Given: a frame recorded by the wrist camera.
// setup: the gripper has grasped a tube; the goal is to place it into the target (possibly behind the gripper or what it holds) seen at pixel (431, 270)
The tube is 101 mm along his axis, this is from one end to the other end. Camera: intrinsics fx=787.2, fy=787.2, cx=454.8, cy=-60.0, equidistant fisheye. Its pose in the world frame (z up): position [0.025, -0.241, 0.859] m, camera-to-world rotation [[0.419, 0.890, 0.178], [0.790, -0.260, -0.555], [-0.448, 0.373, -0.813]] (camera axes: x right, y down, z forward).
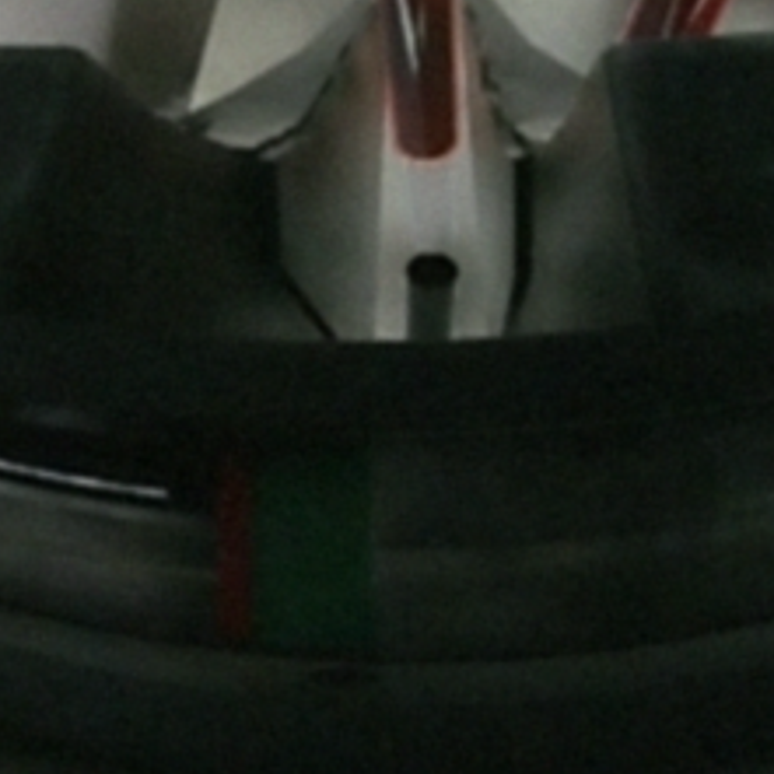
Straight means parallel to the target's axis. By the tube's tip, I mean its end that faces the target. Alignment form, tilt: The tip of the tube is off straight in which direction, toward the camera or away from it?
The tip is off straight by 8° away from the camera.
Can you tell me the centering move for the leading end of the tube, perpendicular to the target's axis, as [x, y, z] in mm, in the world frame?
[-0.7, -1.1, -2.1]
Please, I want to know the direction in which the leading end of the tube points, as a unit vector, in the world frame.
[0.85, -0.51, -0.15]
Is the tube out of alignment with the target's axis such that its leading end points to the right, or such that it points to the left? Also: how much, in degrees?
4° right
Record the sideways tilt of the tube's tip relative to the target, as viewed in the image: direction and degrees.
Right, 4°
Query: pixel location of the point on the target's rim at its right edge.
[455, 271]
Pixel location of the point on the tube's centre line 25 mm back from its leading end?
[429, 171]
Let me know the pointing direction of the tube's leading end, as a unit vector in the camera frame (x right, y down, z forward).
[0.02, 0.83, 0.56]
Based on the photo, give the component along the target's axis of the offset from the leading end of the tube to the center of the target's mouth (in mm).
15.5
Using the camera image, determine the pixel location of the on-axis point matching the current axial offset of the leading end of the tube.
[433, 229]
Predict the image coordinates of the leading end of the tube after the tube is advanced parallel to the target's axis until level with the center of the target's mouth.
[432, 278]
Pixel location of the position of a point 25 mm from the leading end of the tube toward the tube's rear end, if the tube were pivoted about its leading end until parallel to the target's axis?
[438, 160]
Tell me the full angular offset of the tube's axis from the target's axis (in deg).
9
